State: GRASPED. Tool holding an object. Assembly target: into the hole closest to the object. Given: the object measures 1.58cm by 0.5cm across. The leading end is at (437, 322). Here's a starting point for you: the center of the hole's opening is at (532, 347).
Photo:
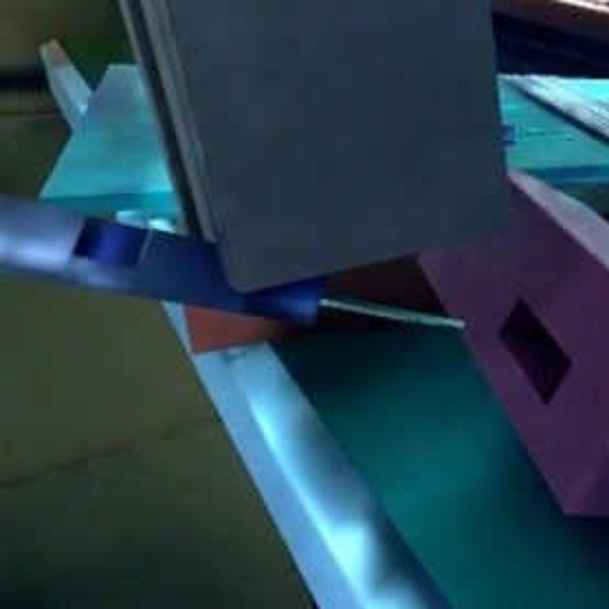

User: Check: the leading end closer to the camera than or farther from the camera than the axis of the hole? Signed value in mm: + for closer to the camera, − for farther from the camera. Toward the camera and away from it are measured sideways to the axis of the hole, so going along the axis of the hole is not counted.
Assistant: 0.2

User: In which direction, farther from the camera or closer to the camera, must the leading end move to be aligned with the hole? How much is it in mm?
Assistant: Farther, 0.2 mm

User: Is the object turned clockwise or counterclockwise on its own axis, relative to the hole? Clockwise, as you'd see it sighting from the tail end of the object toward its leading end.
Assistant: Counterclockwise

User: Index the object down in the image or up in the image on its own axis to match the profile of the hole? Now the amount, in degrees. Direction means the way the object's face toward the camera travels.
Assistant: Down, 27 degrees

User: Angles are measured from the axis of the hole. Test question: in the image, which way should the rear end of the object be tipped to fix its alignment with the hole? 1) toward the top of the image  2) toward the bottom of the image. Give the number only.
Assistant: 1
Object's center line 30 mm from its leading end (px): (67, 249)
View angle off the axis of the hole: 56 degrees
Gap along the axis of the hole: 13.0 mm
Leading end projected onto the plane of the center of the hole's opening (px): (532, 349)
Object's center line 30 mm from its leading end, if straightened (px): (81, 221)
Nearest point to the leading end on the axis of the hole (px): (436, 320)
